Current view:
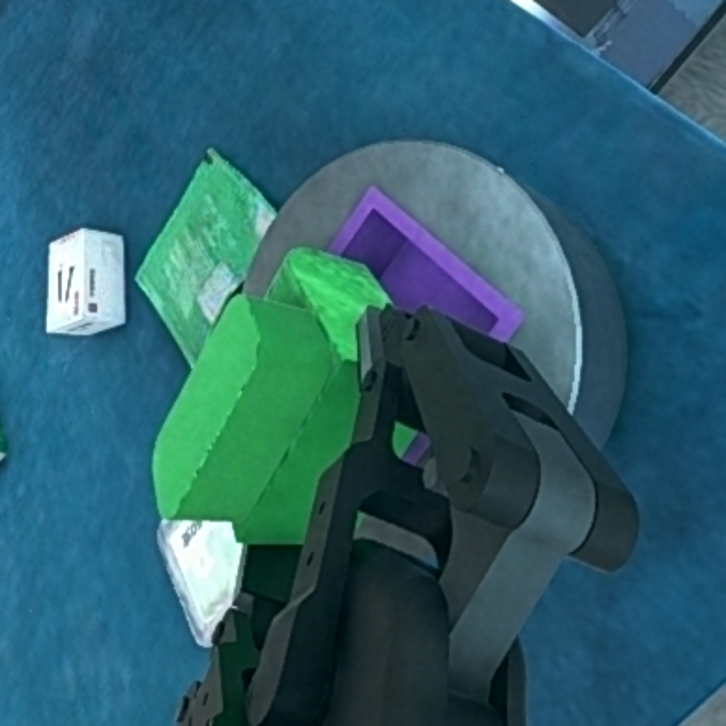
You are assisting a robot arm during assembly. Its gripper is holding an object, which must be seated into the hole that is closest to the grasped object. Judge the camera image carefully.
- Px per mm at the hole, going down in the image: 2.8
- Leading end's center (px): (356, 392)
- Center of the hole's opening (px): (379, 331)
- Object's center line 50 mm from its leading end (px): (220, 370)
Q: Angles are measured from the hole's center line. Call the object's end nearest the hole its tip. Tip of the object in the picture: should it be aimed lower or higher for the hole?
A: higher
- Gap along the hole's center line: 16.7 mm
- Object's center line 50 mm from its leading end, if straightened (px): (252, 397)
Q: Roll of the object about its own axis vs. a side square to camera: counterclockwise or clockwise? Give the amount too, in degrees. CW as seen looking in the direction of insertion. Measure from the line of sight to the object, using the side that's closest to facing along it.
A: Clockwise, 36 deg
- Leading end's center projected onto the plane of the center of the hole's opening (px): (383, 391)
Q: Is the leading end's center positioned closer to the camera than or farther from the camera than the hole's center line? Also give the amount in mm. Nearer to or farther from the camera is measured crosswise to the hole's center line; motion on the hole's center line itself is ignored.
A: Closer, 2.3 mm
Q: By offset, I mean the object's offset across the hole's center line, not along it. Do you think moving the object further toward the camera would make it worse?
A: Yes
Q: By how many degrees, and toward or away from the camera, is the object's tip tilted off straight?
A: 19 degrees, toward the camera.
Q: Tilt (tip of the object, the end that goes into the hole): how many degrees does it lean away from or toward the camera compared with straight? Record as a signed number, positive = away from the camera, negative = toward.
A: -19°
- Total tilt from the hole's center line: 21 deg
